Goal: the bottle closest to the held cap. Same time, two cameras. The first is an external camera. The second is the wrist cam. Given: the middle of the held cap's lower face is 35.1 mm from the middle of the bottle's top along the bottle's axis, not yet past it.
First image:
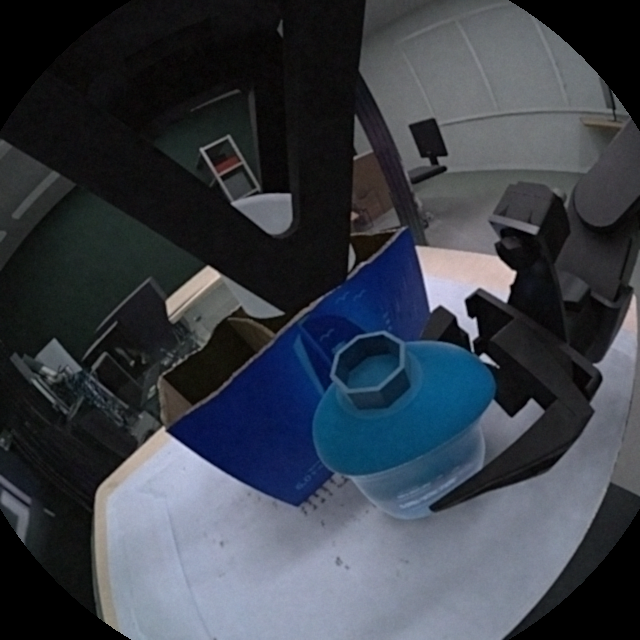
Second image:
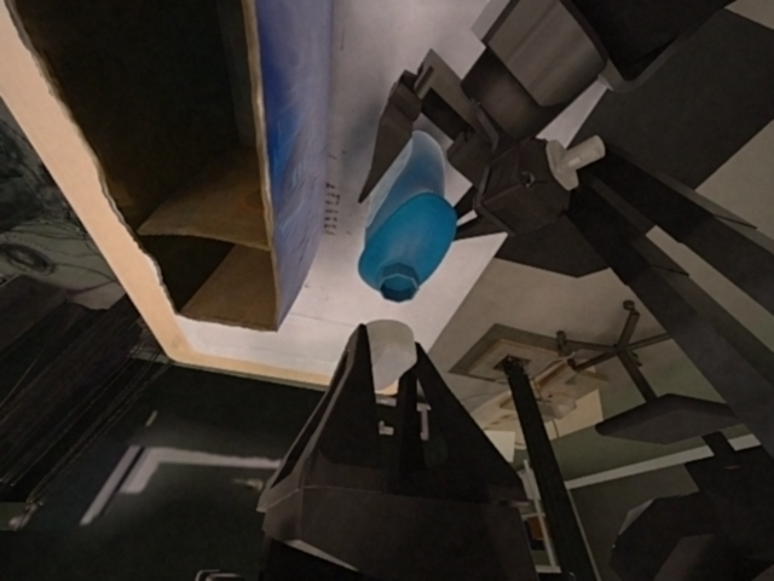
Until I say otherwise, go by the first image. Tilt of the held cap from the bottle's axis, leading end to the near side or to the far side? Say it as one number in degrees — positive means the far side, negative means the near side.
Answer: +2.2

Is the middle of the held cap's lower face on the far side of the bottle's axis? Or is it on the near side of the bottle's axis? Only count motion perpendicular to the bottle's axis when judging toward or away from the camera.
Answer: Far side

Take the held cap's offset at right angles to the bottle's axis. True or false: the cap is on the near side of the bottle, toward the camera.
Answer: False

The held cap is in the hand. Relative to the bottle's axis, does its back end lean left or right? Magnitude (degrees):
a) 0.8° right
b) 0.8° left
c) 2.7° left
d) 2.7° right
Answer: d

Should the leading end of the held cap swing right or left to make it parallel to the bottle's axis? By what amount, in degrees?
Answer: Right, 2.7°

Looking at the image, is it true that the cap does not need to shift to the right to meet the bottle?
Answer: No

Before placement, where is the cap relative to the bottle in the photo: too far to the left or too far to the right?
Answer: It's too far to the left.

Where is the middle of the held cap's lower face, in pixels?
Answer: (296, 276)

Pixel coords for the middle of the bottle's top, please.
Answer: (367, 359)

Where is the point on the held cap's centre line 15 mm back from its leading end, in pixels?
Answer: (270, 225)

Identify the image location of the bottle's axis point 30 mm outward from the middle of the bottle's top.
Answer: (328, 284)

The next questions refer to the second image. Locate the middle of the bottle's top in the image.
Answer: (398, 289)

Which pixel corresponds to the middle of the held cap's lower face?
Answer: (385, 337)

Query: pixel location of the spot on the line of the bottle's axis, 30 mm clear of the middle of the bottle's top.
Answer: (396, 327)

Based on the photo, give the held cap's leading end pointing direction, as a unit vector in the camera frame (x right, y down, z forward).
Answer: [0.00, -0.69, 0.72]

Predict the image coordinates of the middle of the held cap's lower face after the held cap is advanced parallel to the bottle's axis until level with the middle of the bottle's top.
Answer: (388, 292)

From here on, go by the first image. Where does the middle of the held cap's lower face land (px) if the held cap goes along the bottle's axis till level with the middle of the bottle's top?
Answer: (347, 363)
